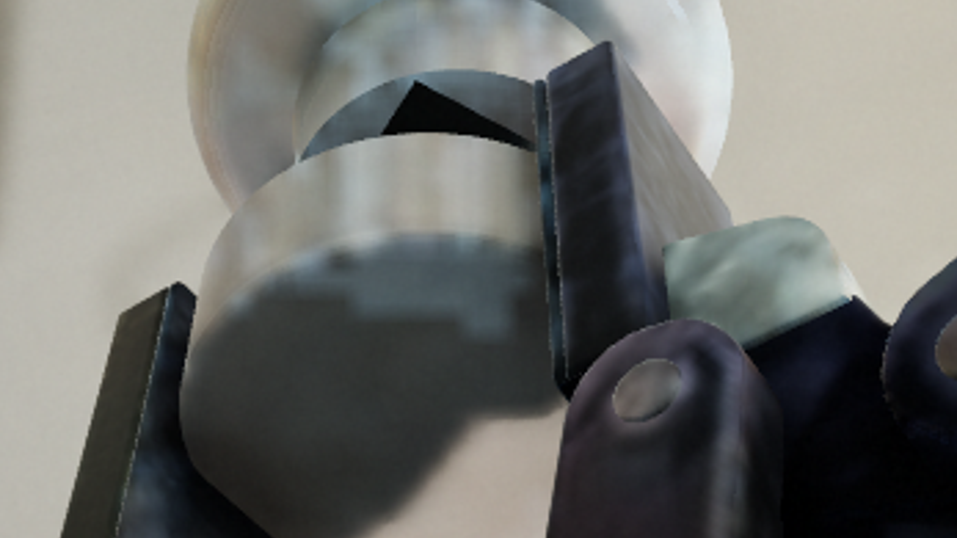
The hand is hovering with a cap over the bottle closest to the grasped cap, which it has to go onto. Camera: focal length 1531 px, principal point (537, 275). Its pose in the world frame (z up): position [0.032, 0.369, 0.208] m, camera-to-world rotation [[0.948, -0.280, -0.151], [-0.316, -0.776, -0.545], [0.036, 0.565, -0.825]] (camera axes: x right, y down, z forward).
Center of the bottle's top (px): (459, 223)
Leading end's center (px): (430, 323)
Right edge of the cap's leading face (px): (656, 325)
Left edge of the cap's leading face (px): (198, 321)
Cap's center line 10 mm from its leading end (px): (429, 404)
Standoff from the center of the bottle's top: 10.2 mm
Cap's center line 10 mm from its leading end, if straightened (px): (427, 397)
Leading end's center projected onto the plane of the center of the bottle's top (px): (432, 257)
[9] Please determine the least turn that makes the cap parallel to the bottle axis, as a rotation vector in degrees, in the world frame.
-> [-5, 1, 0]
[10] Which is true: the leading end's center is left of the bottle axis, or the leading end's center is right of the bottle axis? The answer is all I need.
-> Left
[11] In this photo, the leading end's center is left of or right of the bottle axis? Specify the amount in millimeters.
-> 2.3 mm left
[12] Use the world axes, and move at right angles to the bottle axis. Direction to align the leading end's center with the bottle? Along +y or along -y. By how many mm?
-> 2.6 mm +y
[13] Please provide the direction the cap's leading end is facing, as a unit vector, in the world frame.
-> [0.01, 0.09, -1.00]
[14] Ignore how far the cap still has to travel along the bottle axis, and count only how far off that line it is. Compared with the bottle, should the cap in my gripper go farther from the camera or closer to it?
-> It should go closer to the camera.
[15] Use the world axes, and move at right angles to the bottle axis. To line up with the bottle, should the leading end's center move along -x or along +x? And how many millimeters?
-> 3.6 mm +x
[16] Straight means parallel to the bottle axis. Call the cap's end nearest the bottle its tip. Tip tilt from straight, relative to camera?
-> 5° toward the camera.
